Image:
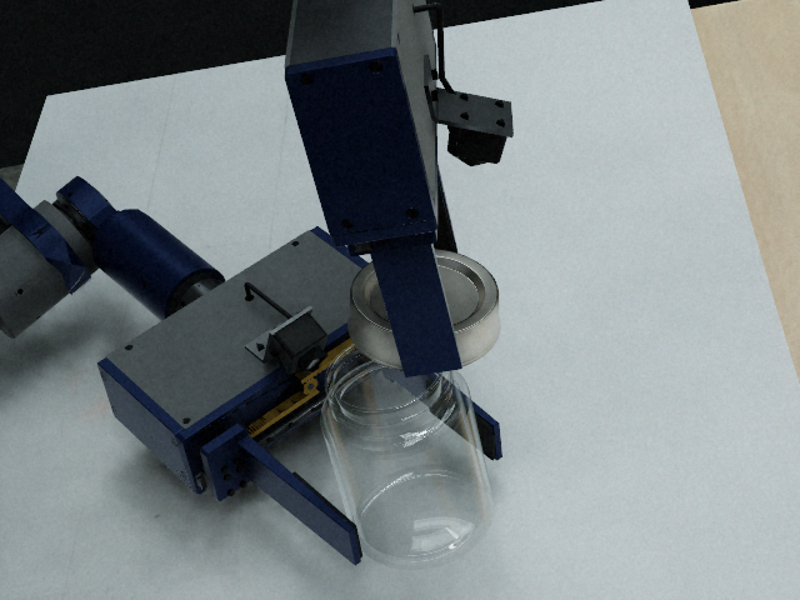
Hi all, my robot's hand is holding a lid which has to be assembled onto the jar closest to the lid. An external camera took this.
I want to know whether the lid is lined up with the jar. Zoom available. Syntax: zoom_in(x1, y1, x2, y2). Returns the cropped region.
zoom_in(280, 170, 630, 520)
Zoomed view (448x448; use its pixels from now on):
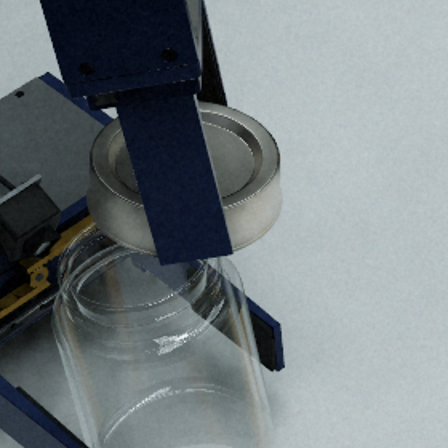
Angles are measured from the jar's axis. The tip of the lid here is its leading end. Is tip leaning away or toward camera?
away
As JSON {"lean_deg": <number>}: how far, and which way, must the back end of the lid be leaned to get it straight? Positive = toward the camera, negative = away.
{"lean_deg": -2}
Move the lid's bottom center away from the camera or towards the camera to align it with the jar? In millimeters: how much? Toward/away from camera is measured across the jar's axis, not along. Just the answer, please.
towards, 7.1 mm
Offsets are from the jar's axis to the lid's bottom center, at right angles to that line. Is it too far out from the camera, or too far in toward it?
Too far out from the camera, 7.1 mm.
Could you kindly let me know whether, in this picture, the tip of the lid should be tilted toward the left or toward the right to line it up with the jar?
The tip should be tilted toward the right.
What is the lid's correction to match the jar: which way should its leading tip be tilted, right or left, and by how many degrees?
Right, 11 degrees
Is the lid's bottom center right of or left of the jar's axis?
right
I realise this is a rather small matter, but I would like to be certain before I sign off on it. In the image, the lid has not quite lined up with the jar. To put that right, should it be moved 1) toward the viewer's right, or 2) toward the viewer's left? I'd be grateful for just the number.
2
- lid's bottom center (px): (184, 198)
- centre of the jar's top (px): (135, 256)
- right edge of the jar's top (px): (213, 236)
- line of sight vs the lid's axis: 51 degrees
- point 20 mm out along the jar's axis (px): (124, 215)
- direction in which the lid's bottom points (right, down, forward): [0.00, 0.79, 0.61]
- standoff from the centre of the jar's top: 15.7 mm
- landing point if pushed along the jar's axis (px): (191, 230)
